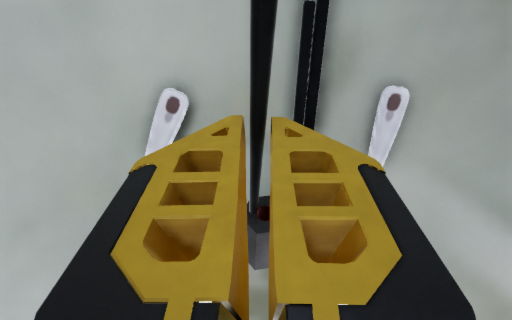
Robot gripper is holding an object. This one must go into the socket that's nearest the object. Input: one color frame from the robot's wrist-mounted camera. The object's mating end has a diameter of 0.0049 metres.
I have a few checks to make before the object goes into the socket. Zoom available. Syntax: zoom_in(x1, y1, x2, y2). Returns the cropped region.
zoom_in(210, 160, 310, 260)
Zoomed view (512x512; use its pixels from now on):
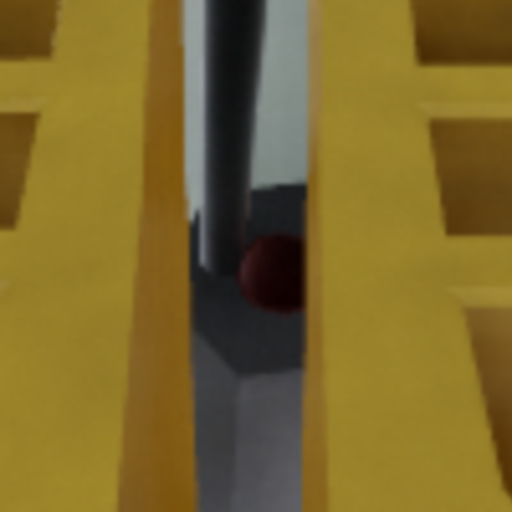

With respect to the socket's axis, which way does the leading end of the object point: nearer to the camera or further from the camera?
Further

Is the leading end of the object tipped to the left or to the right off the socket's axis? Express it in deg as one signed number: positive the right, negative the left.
-1

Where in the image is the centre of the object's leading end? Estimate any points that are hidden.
(222, 262)

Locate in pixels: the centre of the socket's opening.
(283, 273)

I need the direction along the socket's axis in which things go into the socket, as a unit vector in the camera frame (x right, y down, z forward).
[-0.03, 0.70, 0.71]

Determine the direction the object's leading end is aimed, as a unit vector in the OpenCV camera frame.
[-0.03, 0.60, 0.80]

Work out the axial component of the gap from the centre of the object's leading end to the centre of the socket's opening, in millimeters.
1.4

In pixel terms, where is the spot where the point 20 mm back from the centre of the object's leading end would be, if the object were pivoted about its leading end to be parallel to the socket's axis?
(226, 138)

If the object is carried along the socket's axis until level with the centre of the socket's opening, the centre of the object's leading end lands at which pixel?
(221, 270)
